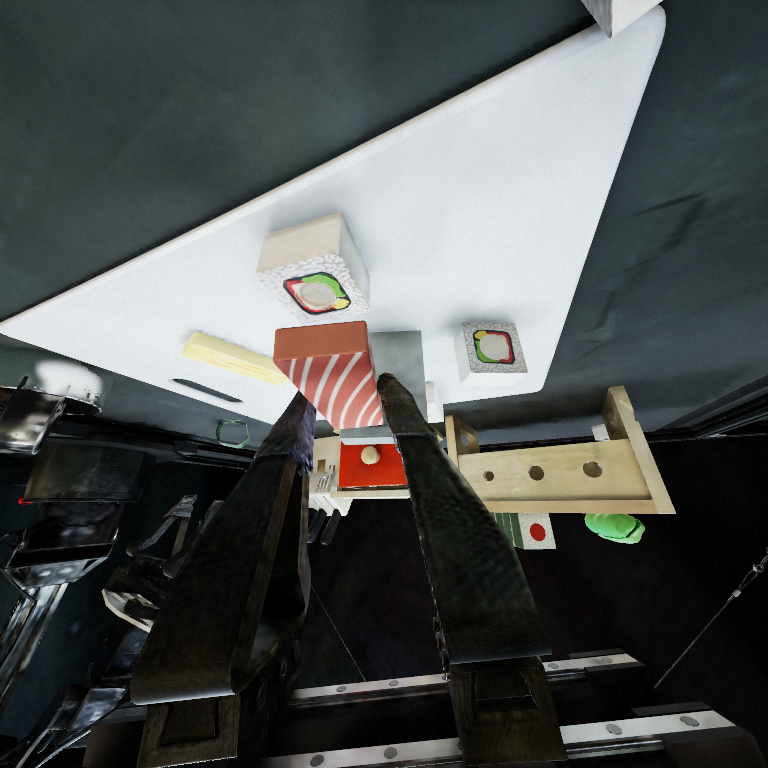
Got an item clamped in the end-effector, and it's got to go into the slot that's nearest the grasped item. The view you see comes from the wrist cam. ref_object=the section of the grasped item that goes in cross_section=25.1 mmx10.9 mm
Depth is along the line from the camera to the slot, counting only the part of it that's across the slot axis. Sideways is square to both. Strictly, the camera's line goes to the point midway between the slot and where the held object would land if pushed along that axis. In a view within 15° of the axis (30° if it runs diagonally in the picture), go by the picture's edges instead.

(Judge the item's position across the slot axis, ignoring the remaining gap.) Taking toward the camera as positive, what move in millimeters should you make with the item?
-4.1 mm
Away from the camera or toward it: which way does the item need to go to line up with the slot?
away
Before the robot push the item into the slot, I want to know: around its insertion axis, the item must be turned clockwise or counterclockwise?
Clockwise
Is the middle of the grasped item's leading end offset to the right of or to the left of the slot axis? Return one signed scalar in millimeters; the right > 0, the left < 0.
-9.6
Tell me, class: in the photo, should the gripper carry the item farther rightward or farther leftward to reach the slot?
It should carry it farther rightward.
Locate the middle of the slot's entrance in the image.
[377, 416]
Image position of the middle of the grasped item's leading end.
[358, 417]
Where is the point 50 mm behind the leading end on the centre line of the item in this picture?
[339, 378]
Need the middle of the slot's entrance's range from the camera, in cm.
16.8 cm
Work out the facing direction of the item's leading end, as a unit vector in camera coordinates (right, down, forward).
[0.05, 0.39, 0.92]
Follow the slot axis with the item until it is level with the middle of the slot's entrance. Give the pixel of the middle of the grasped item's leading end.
[364, 428]
